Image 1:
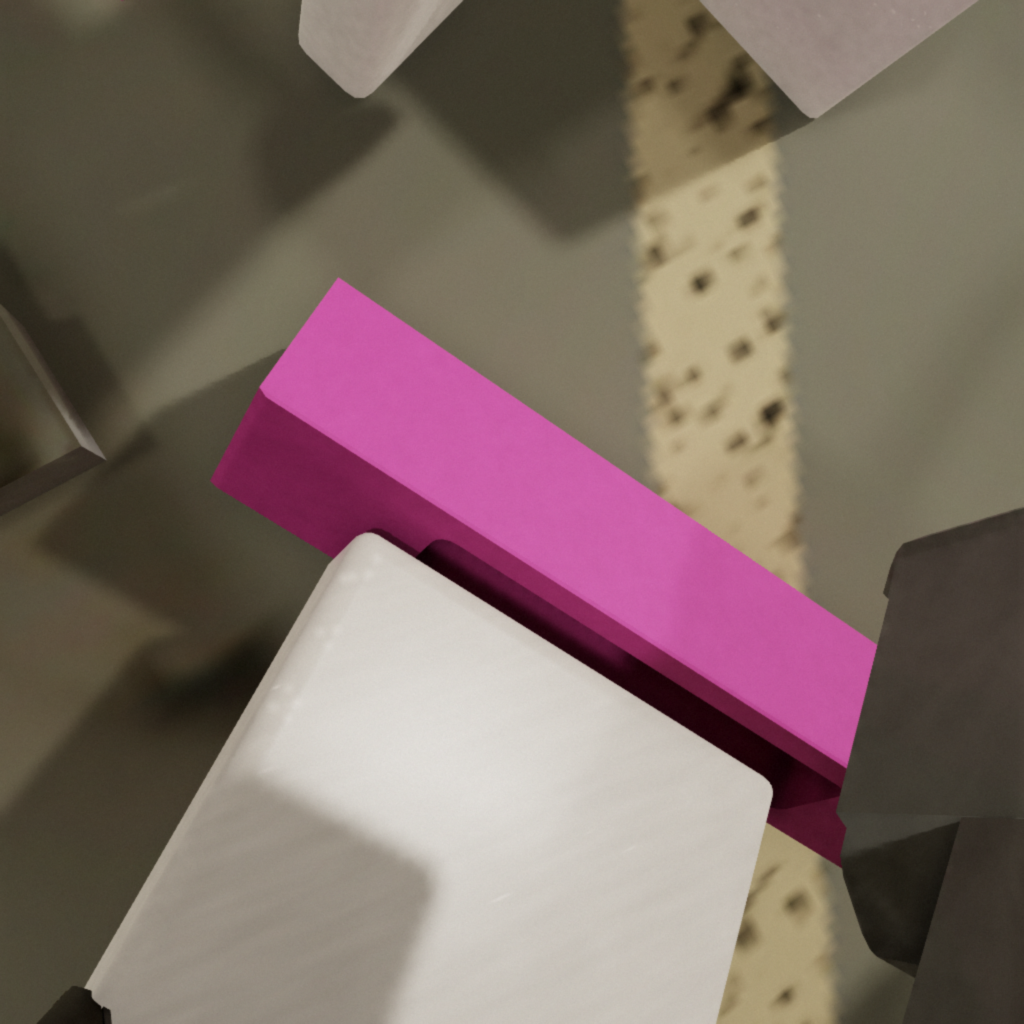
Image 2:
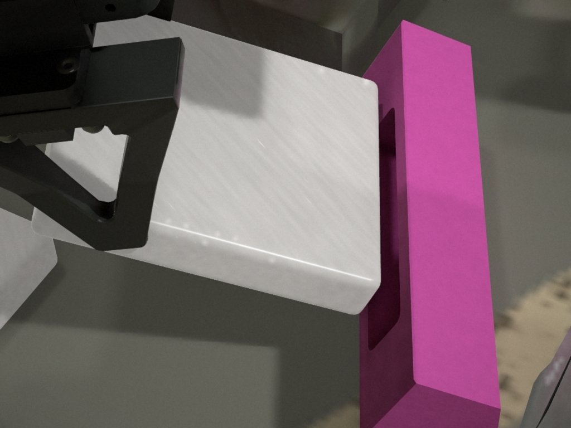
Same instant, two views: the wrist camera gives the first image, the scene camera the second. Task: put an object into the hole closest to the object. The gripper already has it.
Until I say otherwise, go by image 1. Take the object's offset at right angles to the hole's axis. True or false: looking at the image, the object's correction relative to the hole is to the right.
True
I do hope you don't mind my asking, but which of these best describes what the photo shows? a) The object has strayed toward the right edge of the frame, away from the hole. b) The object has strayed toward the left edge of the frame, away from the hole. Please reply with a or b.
b
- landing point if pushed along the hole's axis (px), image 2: (379, 197)
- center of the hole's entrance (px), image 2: (382, 222)
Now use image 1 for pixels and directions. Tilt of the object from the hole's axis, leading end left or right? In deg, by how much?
right, 2°
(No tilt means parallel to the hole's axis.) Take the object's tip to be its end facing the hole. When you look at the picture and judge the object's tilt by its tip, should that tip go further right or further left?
The tip should go further left.
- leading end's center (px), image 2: (370, 194)
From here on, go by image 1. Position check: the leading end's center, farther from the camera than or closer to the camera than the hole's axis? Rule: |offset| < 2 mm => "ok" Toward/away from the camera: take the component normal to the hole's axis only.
closer
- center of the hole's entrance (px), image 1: (624, 686)
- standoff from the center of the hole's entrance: 3.0 mm
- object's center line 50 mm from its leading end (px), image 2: (216, 151)
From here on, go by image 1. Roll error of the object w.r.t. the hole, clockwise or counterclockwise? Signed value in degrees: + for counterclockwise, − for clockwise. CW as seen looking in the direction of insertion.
-1
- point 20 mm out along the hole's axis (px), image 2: (322, 202)
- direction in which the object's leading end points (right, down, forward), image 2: [0.93, 0.25, 0.25]
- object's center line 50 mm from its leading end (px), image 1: (440, 971)
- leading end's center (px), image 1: (560, 670)
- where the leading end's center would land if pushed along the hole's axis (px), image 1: (565, 655)
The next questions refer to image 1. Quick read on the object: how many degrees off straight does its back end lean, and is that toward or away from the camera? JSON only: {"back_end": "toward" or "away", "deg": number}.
{"back_end": "away", "deg": 4}
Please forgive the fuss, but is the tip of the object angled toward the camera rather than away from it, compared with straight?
Yes
